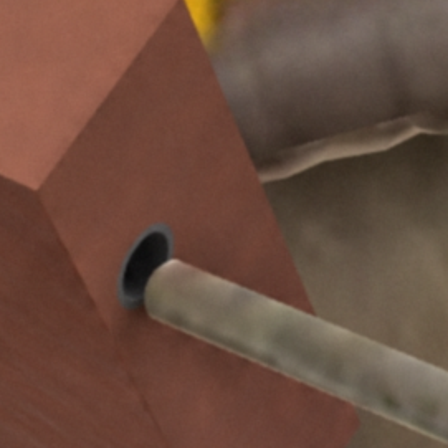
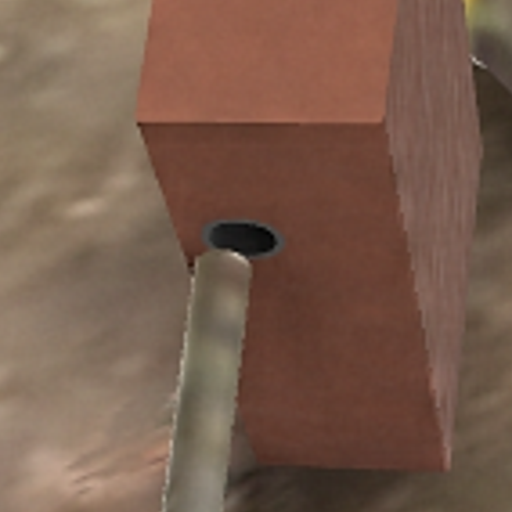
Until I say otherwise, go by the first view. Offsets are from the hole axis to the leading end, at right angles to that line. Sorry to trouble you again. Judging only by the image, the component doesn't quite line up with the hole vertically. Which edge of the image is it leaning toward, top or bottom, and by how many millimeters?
Bottom, 1.2 mm
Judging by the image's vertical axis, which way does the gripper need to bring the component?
Up
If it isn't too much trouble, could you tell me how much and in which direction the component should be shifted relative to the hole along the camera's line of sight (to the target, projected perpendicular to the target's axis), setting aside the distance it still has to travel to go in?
1.0 mm away from the camera
